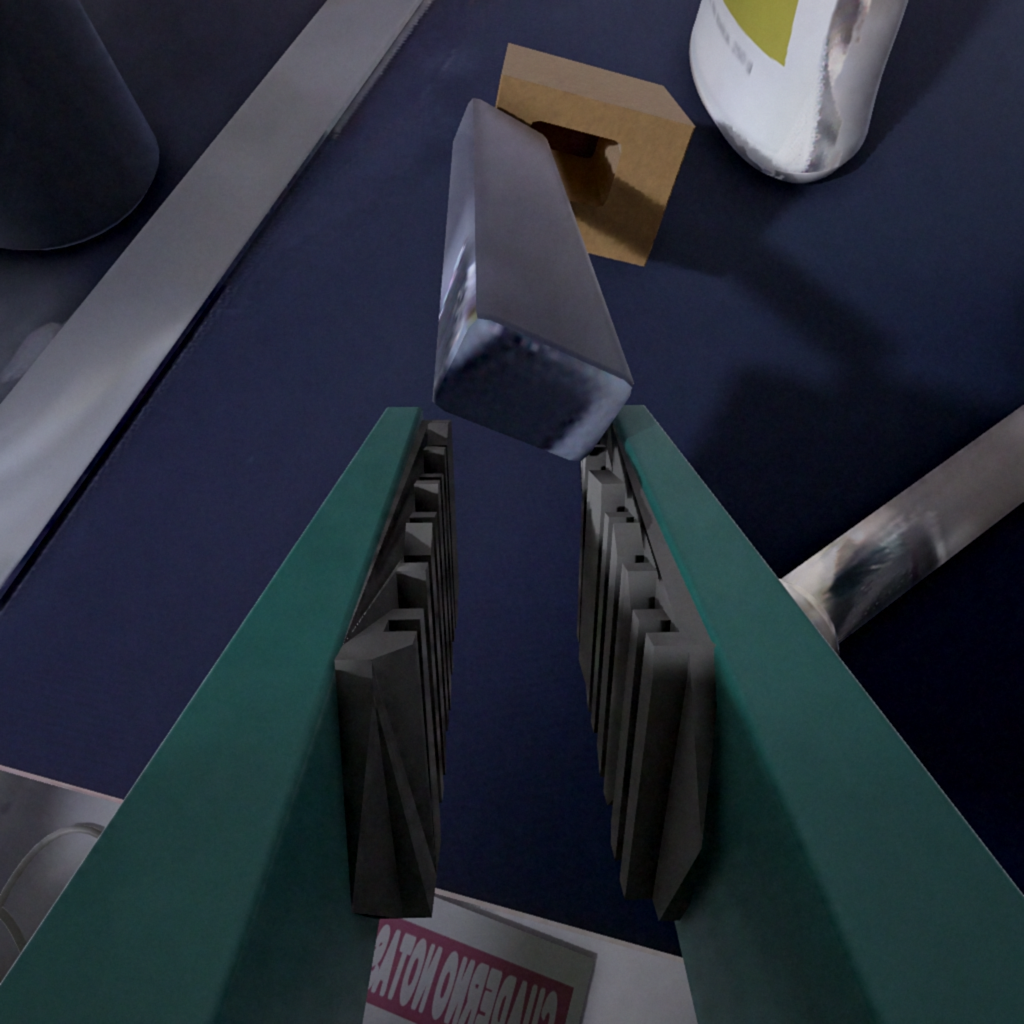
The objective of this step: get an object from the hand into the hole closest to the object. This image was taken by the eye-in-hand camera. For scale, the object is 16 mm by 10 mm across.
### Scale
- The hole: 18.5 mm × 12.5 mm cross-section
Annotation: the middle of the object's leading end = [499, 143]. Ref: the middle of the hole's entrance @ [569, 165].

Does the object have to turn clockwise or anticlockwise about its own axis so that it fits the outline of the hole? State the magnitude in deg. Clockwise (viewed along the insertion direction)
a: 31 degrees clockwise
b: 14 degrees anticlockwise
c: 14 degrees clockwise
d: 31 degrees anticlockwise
b
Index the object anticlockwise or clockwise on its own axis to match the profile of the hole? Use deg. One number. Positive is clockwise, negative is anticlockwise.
-14
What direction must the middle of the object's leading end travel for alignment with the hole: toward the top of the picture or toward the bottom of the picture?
down
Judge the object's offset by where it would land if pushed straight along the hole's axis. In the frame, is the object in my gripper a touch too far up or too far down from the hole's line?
up
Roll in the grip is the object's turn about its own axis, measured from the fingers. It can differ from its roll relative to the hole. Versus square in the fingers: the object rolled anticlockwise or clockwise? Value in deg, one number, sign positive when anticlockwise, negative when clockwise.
-27
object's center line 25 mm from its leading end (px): [504, 180]
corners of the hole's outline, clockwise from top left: [531, 118], [624, 142], [604, 209], [516, 187]
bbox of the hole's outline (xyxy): [516, 118, 624, 209]
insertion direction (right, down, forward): [0.03, -0.65, 0.76]
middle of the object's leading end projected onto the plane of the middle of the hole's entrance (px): [500, 138]
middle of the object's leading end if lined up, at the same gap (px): [569, 170]
